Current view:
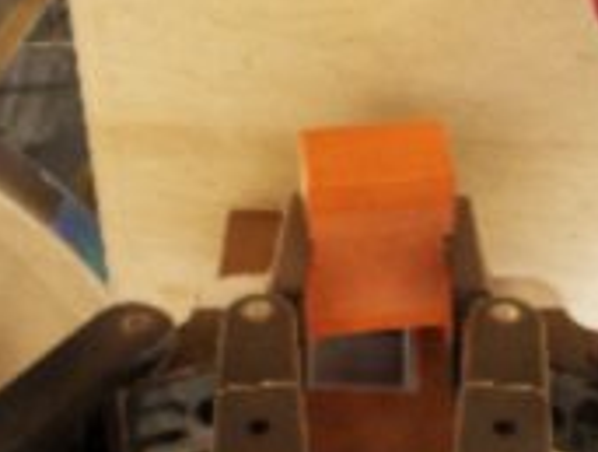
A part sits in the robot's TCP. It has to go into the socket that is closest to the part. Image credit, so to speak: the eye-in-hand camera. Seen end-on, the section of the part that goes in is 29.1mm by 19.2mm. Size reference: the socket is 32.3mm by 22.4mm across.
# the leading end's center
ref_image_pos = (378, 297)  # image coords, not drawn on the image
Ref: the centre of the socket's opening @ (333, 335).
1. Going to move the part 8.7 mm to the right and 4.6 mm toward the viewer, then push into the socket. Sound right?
No. That move goes the wrong way. Swing the part's back end 3 deg to the right and 5 deg toward the viewer, pivoting on its leading end. Roll it 7 deg clockwise, as seen from its back end. Shift the part 8.7 mm to the left and 4.6 mm toward the viewer. Then push it straight in.
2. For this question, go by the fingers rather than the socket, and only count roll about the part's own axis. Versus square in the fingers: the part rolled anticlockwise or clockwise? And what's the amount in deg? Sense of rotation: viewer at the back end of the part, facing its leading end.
8 deg anticlockwise
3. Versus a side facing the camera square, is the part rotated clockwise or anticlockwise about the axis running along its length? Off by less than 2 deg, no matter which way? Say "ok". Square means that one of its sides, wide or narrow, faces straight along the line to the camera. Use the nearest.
Anticlockwise
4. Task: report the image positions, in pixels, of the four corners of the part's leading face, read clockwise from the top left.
(307, 270), (437, 259), (455, 326), (313, 339)
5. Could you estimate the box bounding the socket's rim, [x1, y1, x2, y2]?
[250, 288, 413, 386]
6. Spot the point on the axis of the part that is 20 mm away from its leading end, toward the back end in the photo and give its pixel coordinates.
(379, 222)
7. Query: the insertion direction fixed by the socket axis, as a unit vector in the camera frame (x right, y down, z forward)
[-0.05, 0.85, 0.52]
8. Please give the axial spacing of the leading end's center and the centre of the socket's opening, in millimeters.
7.1
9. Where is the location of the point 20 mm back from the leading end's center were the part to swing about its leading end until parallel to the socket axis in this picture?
(384, 228)
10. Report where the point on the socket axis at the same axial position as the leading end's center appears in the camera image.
(335, 312)
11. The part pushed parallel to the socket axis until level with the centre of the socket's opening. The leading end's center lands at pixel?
(376, 320)
